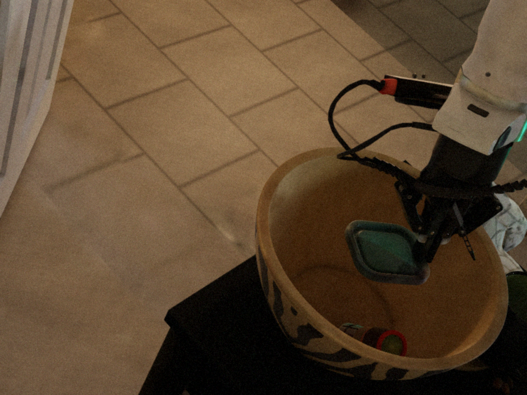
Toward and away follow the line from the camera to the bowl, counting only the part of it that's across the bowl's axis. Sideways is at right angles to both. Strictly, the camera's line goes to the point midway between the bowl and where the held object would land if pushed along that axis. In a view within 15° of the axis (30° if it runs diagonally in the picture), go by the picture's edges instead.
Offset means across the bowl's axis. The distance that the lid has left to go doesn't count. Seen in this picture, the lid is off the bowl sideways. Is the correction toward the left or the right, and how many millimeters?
Toward the left, 3.1 mm
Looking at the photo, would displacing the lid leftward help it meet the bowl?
Yes
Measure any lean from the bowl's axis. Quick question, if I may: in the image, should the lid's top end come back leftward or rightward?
It should come back 5° rightward.
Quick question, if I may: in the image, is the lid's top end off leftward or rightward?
It is off 5° leftward.
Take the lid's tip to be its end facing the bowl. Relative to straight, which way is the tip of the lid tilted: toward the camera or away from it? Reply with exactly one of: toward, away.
toward
